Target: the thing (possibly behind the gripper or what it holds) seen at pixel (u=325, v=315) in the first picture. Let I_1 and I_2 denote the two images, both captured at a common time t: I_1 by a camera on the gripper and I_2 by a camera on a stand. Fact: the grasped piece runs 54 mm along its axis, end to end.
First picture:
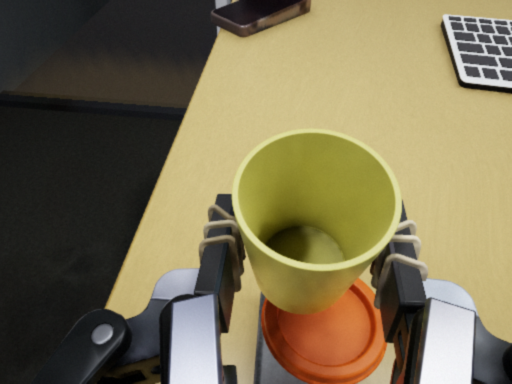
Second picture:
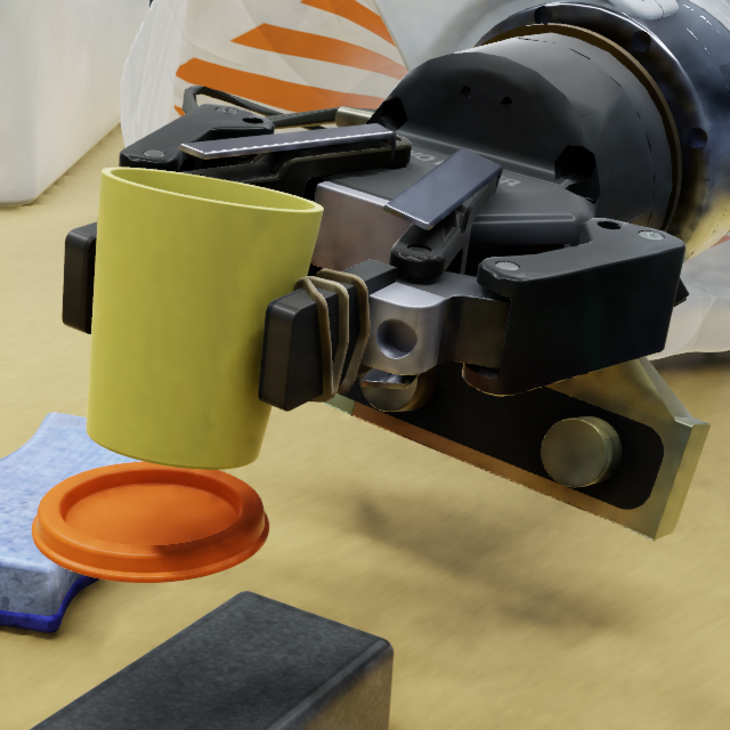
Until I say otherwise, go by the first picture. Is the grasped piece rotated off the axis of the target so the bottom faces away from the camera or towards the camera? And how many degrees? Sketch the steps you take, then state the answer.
Bottom at (301, 267)
50 mm back along its center line: (314, 198)
If it were straight, that would be at (319, 172)
The difference has a component of 24.0 px towards the camera
At about 2.47 px/mm, that's 24.0 / 2.47 = 9.7 mm
Its upper end leans asin(9.7 / 50) = 11° that way, so its bottom points away from the camera
=> Away, 11°
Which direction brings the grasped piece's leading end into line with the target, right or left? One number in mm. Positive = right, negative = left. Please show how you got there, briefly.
Bottom at (301, 267), target at (325, 315)
Gap along the axis ≈ 20.5 mm
Pushed straight in, it lands at (296, 294)
Its miss has a component of 34.1 px left
Scale that way ≈ 2.47 px/mm
Offset = 34.1 / 2.47 = 13.8 mm
=> 13.8
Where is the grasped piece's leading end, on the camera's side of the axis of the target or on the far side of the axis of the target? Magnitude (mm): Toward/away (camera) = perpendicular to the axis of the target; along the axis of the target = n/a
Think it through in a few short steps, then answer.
The first picture: bottom at (301, 267), target at (325, 315)
The second picture: bottom at (172, 444), target at (151, 504)
Let g be the gap along the axis, d the offset away from the first picture's camera, and s the offset to the right in the first picture
s ≈ -13.8 mm
In the first picture it looks 13.1 mm out along the axis: 0.48 g + 0.88 d + 0.08 s = 13.1
In the second picture it looks 12.5 mm out along the axis: 0.9 g - 0.26 d + 0.34 s = 12.5
Solving: g = 20.5 mm, d = 4.9 mm
=> Far side, 4.9 mm
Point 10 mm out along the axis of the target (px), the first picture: (329, 303)
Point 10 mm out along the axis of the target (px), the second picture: (151, 462)
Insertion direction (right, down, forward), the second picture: [-0.05, 0.94, 0.34]
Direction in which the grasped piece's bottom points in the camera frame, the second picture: [-0.18, 0.96, 0.19]
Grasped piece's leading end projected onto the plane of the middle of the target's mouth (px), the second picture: (172, 532)
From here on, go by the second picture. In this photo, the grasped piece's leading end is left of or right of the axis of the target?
Right
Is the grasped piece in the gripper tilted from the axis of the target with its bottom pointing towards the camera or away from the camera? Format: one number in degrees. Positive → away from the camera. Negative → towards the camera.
-8
